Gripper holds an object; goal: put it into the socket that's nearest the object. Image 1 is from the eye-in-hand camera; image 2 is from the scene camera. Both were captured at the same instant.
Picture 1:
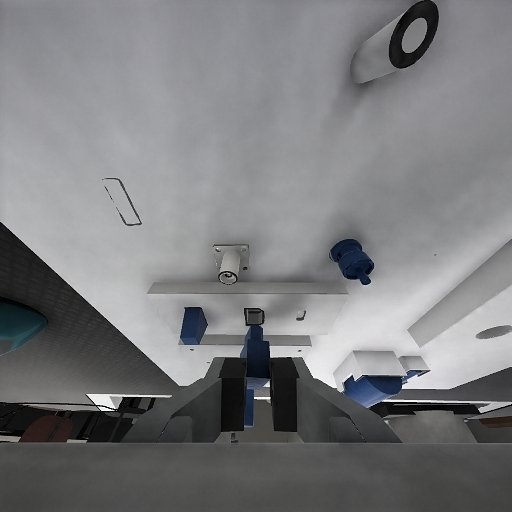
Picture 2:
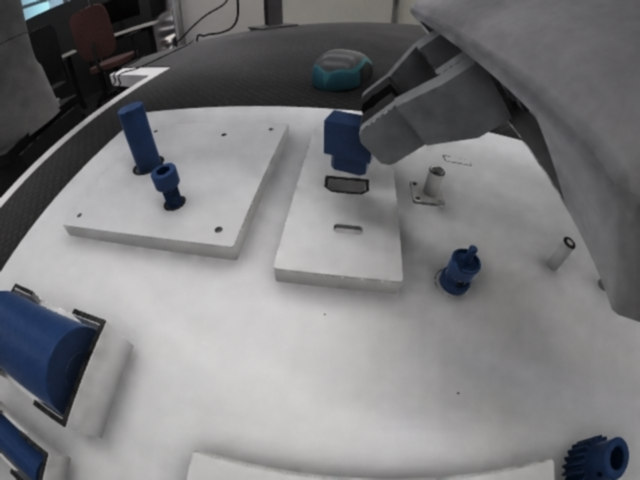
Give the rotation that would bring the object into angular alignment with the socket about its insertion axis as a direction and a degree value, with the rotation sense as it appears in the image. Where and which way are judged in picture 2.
anticlockwise 15 deg
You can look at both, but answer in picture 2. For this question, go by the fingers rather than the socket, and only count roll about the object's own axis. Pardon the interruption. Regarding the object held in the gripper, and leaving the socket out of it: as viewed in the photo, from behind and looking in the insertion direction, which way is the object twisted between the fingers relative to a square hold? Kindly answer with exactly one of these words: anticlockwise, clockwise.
clockwise
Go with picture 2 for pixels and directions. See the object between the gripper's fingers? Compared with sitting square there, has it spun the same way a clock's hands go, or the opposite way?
It has spun the same way as a clock's hands, by 14°.
